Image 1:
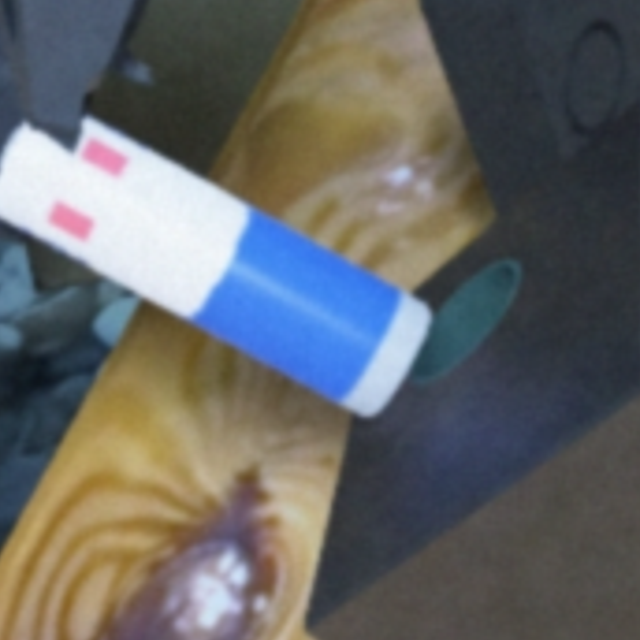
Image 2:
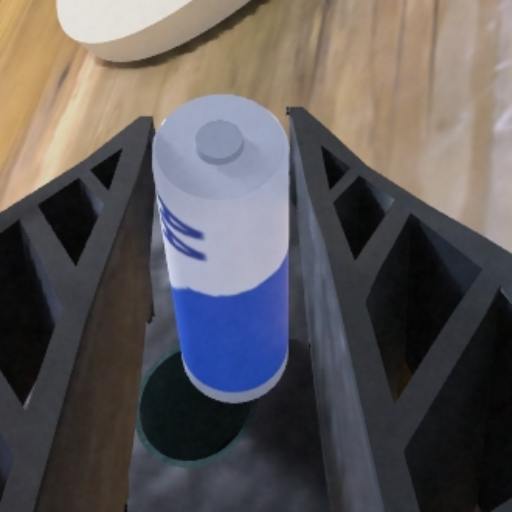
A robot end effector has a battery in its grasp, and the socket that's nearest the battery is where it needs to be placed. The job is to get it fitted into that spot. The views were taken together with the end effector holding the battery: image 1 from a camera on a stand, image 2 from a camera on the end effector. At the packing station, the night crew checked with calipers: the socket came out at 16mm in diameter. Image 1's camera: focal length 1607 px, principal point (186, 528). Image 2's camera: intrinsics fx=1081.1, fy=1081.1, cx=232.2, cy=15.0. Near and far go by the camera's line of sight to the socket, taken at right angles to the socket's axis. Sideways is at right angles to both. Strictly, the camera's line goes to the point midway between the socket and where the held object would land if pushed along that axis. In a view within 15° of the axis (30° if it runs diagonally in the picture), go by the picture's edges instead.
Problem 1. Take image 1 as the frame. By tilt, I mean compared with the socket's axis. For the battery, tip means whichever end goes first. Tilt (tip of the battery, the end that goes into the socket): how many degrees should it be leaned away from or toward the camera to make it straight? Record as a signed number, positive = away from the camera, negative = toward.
8.9°
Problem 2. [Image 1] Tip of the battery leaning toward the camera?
Yes
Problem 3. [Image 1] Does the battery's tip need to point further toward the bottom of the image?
Yes
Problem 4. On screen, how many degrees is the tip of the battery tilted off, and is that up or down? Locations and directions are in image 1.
11.3°, up
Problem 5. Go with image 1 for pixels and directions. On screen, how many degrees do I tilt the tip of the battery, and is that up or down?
11.3°, down
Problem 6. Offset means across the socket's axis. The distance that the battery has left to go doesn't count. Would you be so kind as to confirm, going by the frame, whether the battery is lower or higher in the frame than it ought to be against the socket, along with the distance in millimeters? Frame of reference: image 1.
Lower, 8.0 mm
